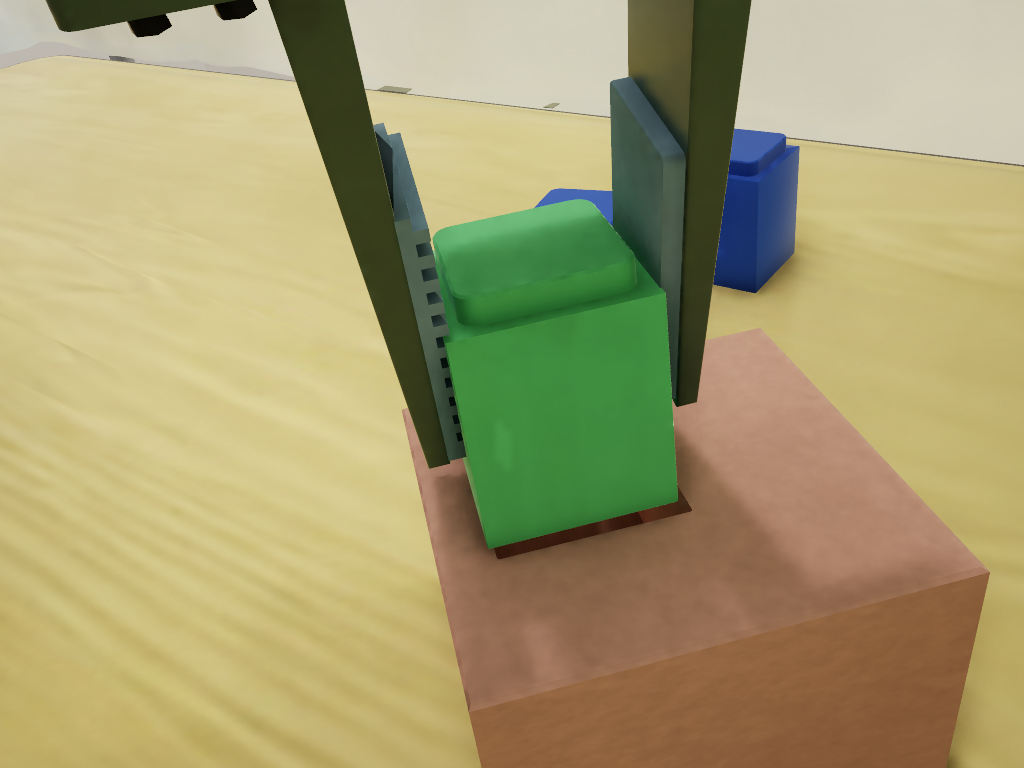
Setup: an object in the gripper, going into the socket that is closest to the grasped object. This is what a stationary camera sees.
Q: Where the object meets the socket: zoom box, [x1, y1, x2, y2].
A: [370, 170, 820, 620]
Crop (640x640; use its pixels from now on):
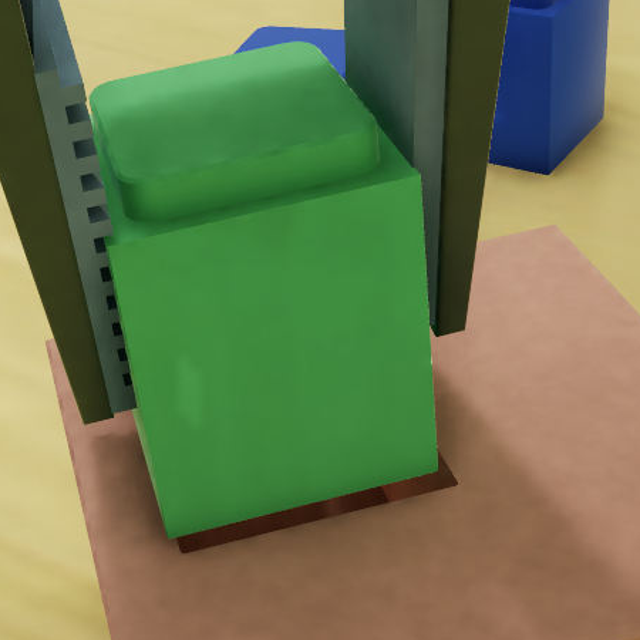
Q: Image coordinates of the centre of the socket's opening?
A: (283,432)
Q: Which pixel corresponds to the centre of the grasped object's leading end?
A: (270,424)
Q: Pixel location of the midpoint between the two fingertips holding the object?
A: (249,299)
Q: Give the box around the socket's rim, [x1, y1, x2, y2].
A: [130, 331, 459, 554]
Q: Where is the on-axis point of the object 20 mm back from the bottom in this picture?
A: (250,288)
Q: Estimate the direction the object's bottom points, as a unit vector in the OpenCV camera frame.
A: [0.14, 0.83, 0.54]
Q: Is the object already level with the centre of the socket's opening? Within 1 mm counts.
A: yes
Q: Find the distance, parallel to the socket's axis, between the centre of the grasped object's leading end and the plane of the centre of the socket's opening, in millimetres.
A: 0.8 mm
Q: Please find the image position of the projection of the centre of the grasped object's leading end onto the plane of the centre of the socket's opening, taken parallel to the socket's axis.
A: (270,429)
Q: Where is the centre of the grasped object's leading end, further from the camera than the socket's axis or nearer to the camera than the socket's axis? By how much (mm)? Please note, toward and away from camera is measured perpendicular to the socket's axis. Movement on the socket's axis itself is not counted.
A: 0.9 mm further
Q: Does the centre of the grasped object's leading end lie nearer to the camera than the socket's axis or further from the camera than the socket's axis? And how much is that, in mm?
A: 0.9 mm further
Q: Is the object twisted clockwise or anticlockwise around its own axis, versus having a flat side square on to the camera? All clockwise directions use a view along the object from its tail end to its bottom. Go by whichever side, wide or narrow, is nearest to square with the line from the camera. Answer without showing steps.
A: anticlockwise
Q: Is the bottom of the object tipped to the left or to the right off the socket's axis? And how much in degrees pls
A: 1 degree right
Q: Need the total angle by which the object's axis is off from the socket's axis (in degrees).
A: 1
